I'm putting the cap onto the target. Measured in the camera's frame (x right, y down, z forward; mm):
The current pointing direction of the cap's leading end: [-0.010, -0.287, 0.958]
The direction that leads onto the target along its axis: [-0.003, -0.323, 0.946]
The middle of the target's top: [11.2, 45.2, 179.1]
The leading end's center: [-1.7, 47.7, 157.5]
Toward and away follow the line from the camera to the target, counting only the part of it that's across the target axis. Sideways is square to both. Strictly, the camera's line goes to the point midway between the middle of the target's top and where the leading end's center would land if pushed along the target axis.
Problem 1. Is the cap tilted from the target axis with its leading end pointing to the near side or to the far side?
Far side
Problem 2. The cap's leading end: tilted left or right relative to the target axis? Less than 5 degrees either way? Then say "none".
none
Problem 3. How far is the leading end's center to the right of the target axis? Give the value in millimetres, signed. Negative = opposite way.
-12.7
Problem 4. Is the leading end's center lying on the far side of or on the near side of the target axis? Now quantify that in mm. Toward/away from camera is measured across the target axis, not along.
5.3 mm to the near side
